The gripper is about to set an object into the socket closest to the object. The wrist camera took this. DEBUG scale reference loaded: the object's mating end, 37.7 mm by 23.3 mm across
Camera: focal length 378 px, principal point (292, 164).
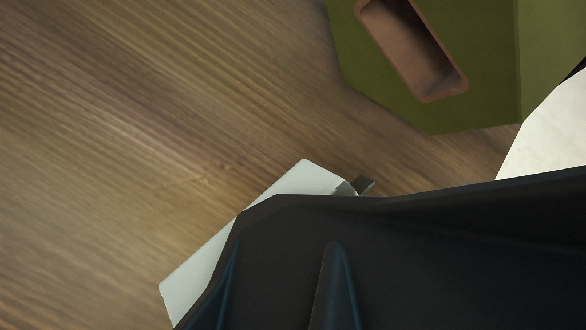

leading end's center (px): (377, 194)
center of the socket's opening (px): (407, 45)
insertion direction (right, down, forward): [0.73, -0.65, 0.22]
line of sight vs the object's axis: 72°
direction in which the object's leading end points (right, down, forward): [0.74, -0.65, 0.20]
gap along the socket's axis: 49.4 mm
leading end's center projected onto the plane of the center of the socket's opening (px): (489, 84)
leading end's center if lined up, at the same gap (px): (303, 137)
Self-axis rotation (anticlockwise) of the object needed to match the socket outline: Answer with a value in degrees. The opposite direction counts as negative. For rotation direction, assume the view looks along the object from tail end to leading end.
22
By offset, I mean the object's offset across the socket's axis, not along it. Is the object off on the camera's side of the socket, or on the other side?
the camera's side
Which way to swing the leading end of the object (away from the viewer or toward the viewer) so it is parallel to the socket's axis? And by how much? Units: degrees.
away, 1°
